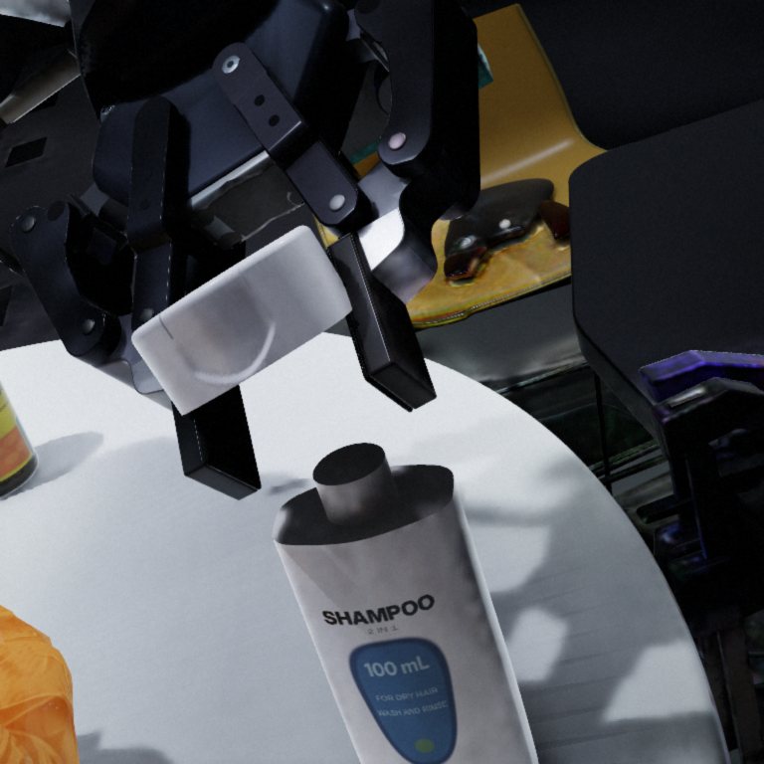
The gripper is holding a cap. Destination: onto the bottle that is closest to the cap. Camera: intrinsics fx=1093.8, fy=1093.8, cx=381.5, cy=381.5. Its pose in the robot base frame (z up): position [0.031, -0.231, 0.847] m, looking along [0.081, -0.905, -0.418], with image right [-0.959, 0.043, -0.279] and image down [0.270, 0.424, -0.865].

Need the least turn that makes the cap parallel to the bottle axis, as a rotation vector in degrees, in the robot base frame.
[-14, -16, 0]
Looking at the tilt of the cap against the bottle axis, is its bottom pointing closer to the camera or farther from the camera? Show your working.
If it were straight, the cap would be seen about 68° from end-on
It's seen about 85° from end-on
Its rear end leans 85 - 68 = 17° farther from the camera, so its bottom points closer to the camera
=> closer
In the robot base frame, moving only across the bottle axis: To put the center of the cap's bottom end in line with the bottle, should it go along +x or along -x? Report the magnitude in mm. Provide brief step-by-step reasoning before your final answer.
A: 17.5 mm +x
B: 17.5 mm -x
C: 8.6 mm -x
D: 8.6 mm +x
Move right ≈ 9.1 mm, along [-0.99, -0.17, 0.00]
Move farther from the camera ≈ 2.5 mm, along [0.17, -0.99, 0.00]
x: 9.1 × -0.99 + 2.5 × 0.17 = -8.6 mm
=> C
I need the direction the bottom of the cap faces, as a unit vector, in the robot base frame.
[-0.27, 0.24, -0.93]
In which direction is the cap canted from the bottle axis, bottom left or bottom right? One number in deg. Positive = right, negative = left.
13
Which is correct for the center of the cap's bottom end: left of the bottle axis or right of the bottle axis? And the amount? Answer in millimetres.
9.1 mm left
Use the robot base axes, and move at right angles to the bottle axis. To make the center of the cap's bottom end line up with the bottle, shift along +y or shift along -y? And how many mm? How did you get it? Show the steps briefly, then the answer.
Move right ≈ 9.1 mm, along [-0.99, -0.17, 0.00]
Move farther from the camera ≈ 2.5 mm, along [0.17, -0.99, 0.00]
y: 9.1 × -0.17 + 2.5 × -0.99 = -4.0 mm
=> 4.0 mm -y
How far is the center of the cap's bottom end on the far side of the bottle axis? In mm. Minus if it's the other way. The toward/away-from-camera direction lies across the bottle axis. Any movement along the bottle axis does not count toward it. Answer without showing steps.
-2.5
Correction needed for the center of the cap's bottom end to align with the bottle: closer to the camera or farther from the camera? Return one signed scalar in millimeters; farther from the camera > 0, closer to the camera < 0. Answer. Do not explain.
2.5
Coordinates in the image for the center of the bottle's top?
(348, 463)
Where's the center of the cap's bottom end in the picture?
(268, 360)
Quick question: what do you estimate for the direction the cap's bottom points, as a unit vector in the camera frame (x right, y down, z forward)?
[0.53, 0.83, 0.15]
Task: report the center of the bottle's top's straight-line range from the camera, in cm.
26.0 cm
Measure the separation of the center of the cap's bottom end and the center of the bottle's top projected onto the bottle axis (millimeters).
32.6
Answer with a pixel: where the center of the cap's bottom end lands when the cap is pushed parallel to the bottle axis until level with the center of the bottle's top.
(313, 481)
